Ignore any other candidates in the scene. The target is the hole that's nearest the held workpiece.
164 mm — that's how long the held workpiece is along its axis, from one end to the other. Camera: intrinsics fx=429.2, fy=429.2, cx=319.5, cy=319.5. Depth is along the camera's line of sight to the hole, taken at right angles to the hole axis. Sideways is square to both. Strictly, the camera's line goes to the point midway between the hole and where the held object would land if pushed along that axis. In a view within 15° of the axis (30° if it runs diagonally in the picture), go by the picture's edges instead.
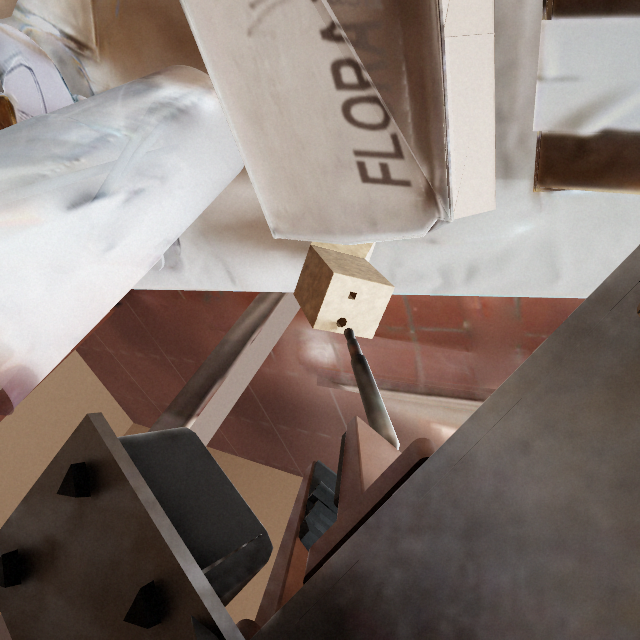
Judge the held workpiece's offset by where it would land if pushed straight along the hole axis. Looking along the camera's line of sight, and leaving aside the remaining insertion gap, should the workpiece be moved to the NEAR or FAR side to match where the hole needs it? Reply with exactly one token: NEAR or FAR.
NEAR
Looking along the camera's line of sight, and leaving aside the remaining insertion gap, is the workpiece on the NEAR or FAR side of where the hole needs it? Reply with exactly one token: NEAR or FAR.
FAR
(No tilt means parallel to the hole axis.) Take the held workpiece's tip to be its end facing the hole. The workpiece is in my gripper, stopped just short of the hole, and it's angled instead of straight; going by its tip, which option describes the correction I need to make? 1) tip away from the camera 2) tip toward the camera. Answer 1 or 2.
2
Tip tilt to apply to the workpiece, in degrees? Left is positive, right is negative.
+6°
